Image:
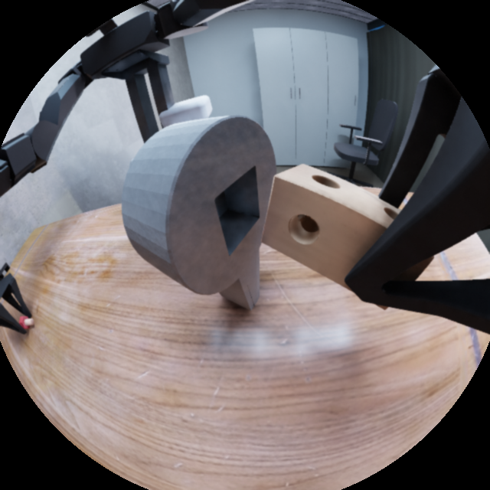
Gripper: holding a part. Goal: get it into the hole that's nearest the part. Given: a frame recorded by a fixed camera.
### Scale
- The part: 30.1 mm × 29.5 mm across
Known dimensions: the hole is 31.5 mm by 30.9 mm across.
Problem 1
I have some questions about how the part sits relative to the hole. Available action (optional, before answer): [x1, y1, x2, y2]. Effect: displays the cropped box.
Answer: [150, 70, 410, 330]
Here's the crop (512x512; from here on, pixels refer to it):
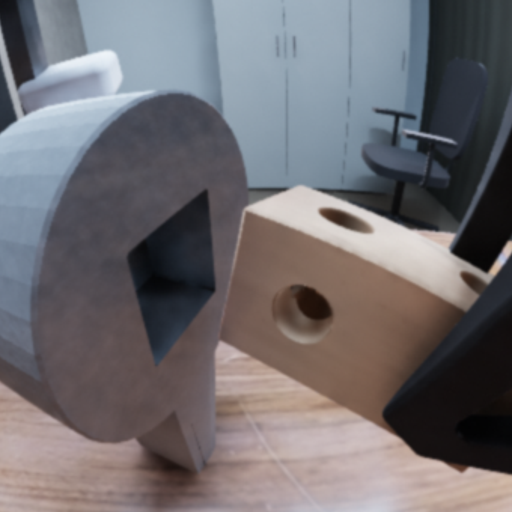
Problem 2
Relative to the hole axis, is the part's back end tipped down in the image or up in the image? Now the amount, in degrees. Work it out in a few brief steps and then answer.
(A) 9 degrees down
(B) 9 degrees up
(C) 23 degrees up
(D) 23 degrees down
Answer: Leading end at x=261, y=256
30 mm back along its center line: x=387, y=315
If it were straight, that would be at x=394, y=294
The difference has a component of 22.4 px down in the image
At about 4.87 px/mm, that's 22.4 / 4.87 = 4.6 mm
Its back end leans asin(4.6 / 30) = 9° that way, so its leading end points up in the image
Answer: A
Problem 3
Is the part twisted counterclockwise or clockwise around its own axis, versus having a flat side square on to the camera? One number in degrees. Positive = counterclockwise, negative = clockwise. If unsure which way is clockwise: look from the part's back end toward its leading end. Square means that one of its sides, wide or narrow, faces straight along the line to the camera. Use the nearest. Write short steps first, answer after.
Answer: Across its leading end, its midline runs from x=247, y=310 to x=275, y=192
Square to the camera, that would run from x=235, y=317 to x=285, y=194
So it's rolled about 27° counterclockwise
Answer: +27
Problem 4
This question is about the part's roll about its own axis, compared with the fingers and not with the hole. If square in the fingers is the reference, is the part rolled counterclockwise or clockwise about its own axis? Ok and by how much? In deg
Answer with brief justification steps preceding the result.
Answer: Across its leading end, its midline runs from x=247, y=310 to x=275, y=192
Square in the fingers, that would run from x=254, y=303 to x=269, y=197
So it's rolled about 13° clockwise
Answer: 13 degrees clockwise
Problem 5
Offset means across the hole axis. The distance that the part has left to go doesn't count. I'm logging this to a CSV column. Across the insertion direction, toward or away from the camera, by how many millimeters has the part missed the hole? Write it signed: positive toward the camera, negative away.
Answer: -4.2
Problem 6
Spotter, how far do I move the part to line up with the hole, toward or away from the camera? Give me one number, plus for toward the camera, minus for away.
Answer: +4.2 mm
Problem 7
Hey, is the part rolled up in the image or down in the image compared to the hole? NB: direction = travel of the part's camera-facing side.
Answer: up
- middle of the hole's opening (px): x=181, y=276
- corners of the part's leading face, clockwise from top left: x=242, y=206, x=299, y=183, x=271, y=288, x=216, y=340
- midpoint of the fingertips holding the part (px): x=418, y=373
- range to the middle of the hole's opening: 8.2 cm
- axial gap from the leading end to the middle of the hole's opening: 15.9 mm
